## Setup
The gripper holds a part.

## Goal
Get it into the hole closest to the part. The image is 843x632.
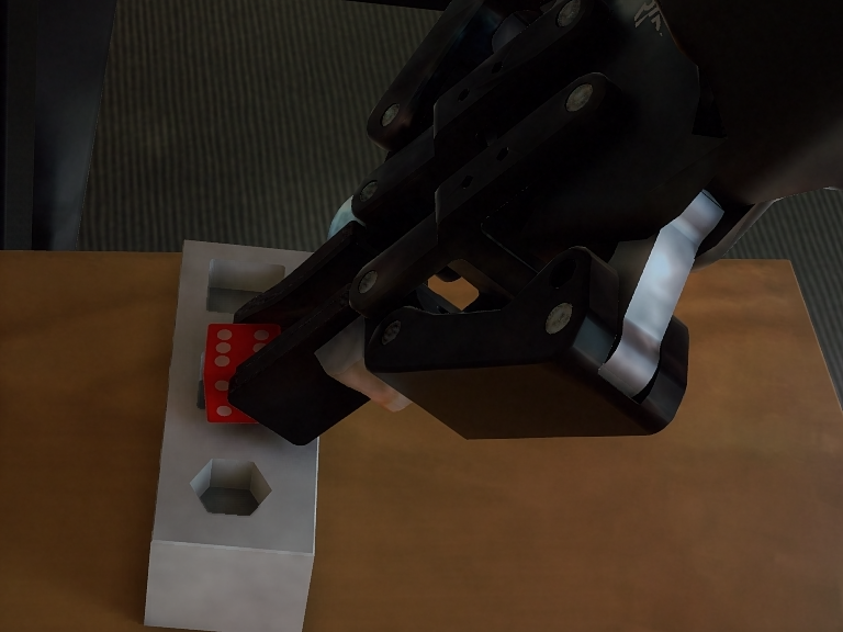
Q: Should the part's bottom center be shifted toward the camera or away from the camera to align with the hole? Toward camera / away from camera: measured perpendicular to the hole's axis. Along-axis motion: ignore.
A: away
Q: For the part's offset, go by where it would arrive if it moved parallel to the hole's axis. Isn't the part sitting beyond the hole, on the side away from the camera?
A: No
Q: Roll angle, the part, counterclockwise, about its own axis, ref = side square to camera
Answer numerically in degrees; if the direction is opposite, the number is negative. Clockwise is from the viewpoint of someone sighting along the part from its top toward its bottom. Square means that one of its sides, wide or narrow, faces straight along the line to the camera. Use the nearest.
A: -6.0
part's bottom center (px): (245, 398)
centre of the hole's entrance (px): (238, 383)
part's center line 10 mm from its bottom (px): (243, 364)
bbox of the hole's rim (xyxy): [196, 350, 280, 415]
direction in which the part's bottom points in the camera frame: [-0.01, 0.71, 0.70]
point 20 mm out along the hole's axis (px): (246, 316)
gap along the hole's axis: 0.36 cm
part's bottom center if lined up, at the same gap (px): (240, 371)
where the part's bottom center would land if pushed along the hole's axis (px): (243, 410)
